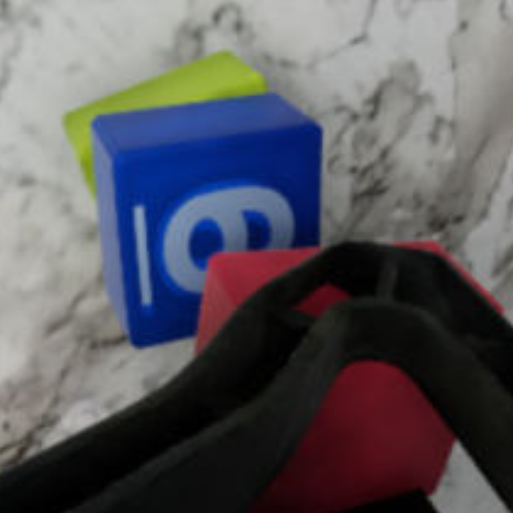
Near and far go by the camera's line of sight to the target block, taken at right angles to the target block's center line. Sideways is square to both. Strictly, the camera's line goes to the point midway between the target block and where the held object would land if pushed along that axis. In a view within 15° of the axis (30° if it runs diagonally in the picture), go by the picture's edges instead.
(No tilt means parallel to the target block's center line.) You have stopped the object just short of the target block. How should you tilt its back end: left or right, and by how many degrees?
Right, 4°
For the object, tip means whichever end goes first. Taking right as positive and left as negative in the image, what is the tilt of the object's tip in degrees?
4°
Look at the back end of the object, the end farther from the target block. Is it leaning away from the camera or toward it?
Away
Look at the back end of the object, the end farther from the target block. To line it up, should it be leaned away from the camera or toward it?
Toward it
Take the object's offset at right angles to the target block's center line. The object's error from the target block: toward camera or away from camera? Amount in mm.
Away from camera, 5.7 mm.
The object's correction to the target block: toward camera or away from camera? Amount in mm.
Toward camera, 5.7 mm.
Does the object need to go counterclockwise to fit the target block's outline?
Yes
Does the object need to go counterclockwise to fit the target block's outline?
Yes
